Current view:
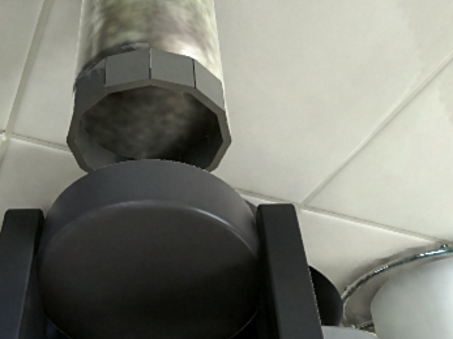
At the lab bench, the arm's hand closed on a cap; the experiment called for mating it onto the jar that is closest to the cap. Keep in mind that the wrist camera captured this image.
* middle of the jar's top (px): (148, 142)
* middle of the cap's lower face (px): (150, 245)
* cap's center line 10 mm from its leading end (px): (150, 281)
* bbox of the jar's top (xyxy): [67, 79, 231, 192]
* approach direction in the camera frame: [0.00, -0.79, 0.62]
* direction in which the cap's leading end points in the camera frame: [0.00, -0.62, 0.78]
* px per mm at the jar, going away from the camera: 2.8
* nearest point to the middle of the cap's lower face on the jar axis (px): (149, 245)
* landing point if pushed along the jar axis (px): (149, 142)

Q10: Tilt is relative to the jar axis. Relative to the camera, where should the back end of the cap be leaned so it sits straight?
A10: Away from the camera

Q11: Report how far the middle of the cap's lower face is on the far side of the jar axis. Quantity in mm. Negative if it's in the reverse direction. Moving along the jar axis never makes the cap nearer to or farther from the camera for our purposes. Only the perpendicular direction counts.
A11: +0.1
